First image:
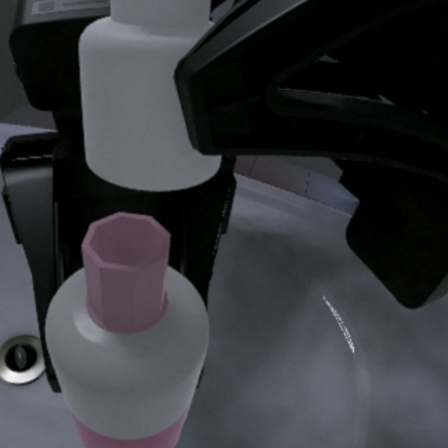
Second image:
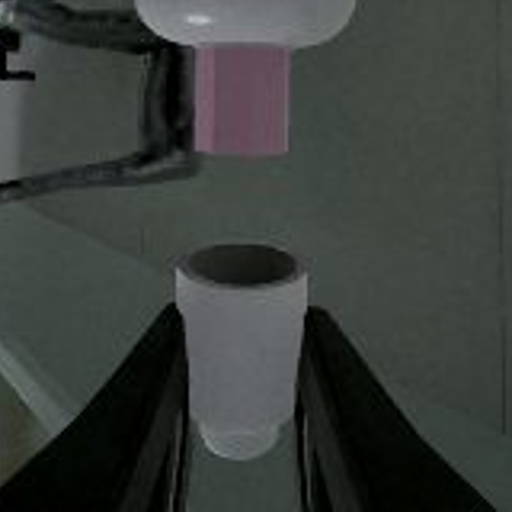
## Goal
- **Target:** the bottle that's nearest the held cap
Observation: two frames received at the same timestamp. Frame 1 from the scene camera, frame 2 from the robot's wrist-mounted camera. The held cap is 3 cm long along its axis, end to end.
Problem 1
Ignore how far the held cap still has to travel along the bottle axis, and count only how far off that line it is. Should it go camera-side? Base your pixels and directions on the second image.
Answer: No.
